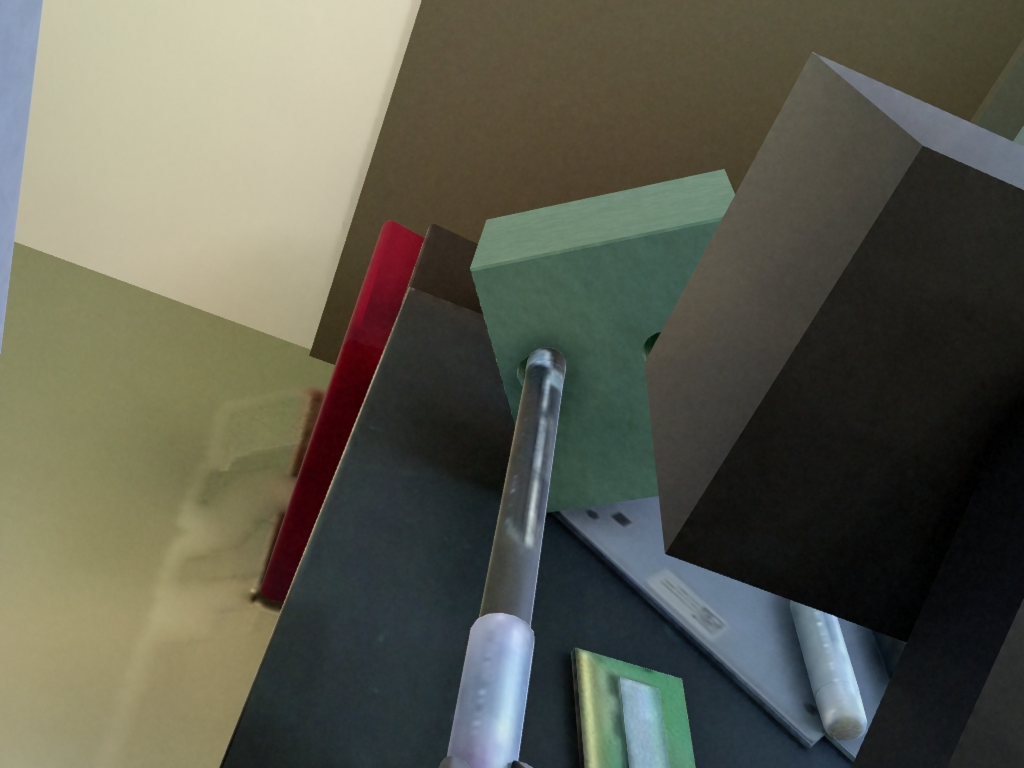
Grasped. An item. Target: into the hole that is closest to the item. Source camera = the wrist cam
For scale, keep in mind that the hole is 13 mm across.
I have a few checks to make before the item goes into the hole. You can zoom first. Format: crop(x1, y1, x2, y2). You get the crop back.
crop(420, 280, 610, 470)
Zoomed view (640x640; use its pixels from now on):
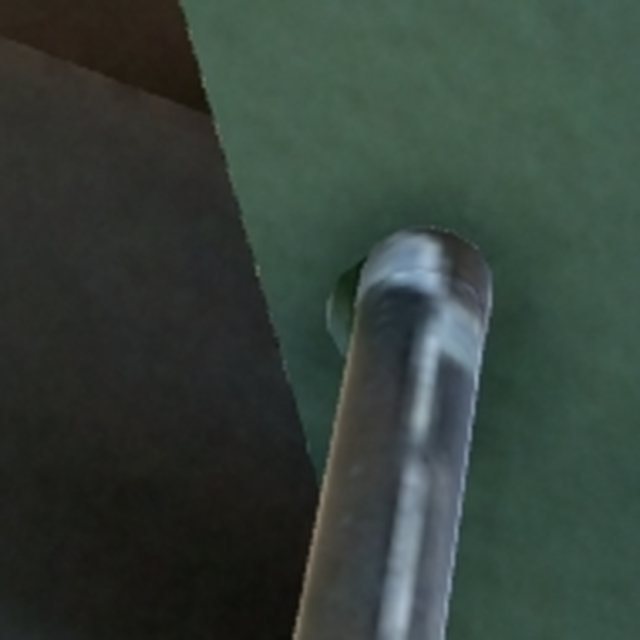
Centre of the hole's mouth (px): (400, 317)
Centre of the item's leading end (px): (427, 276)
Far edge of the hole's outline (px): (393, 381)
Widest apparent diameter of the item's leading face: 132 px
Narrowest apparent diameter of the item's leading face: 105 px
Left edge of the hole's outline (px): (326, 308)
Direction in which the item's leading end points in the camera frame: [0.12, -0.60, 0.79]
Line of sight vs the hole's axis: 28 degrees
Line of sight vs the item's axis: 36 degrees
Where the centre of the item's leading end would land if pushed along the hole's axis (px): (430, 258)
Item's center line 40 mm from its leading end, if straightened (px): (399, 527)

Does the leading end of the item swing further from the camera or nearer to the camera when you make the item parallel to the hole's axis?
Further

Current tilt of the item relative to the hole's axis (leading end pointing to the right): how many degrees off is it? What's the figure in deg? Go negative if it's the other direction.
2

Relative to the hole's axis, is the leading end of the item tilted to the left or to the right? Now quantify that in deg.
Right, 2 degrees

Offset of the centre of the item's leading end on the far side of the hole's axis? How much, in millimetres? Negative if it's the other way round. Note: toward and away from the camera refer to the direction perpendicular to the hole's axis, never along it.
-6.0

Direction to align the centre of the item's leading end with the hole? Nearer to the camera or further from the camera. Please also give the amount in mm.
Further, 6.0 mm
